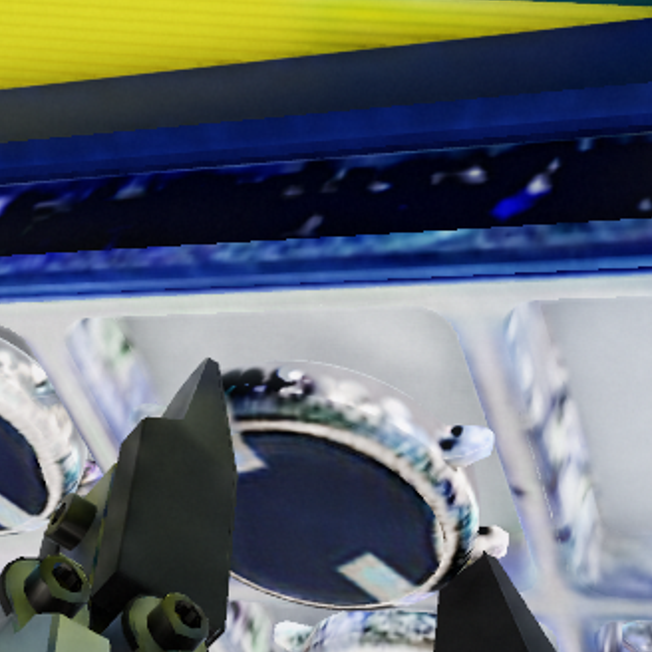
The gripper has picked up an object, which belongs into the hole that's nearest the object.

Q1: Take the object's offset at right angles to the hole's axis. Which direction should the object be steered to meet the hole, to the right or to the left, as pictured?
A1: It should be steered to the left.

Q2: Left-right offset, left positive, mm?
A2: -2.4 mm

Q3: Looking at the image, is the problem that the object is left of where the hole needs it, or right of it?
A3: It's right of it.

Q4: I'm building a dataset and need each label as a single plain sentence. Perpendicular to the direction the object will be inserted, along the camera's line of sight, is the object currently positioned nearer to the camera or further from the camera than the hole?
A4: It is positioned nearer to the camera.

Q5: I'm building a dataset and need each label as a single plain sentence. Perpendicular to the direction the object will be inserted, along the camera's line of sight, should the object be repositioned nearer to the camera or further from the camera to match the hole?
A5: It should be repositioned further from the camera.

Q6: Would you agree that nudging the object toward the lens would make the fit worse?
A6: Yes
